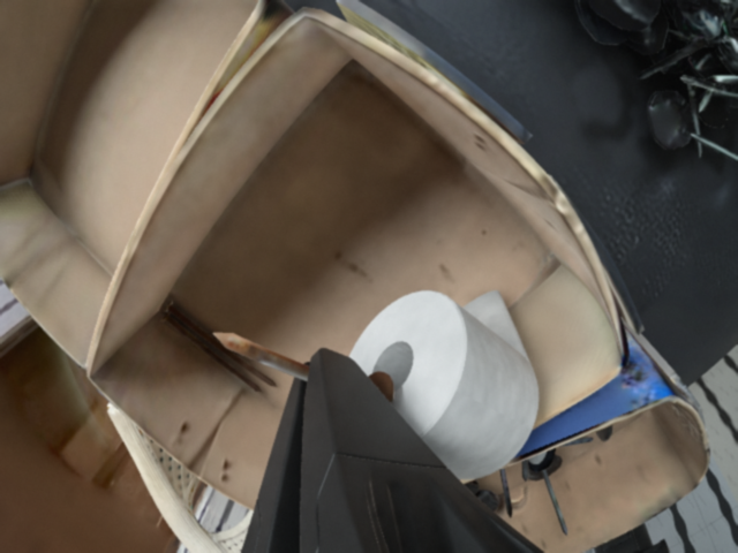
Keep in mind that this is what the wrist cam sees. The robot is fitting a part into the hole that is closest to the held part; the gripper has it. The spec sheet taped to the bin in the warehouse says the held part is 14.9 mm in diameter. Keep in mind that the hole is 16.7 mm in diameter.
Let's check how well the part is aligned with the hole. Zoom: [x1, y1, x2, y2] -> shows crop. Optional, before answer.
[190, 263, 480, 553]
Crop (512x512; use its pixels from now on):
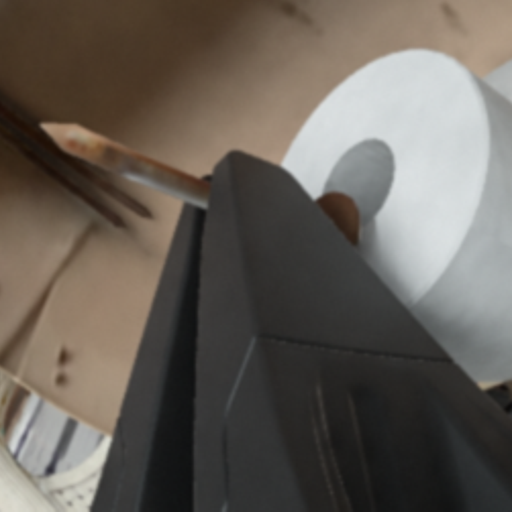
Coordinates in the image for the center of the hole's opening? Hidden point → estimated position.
[356, 185]
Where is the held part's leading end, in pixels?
[331, 241]
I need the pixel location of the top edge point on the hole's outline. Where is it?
[378, 139]
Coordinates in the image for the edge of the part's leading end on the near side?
[359, 257]
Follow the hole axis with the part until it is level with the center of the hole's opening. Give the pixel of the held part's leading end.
[345, 248]
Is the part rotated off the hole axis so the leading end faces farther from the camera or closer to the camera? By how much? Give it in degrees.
Farther, 1°
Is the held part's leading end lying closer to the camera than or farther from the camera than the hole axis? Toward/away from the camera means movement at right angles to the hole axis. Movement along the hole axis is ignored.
Closer
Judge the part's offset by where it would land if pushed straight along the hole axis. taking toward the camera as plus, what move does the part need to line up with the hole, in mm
-4.7 mm
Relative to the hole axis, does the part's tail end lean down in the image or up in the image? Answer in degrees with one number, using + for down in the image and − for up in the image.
+4
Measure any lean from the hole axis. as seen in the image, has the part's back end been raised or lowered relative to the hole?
it's been lowered.
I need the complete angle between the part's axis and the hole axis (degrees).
4°
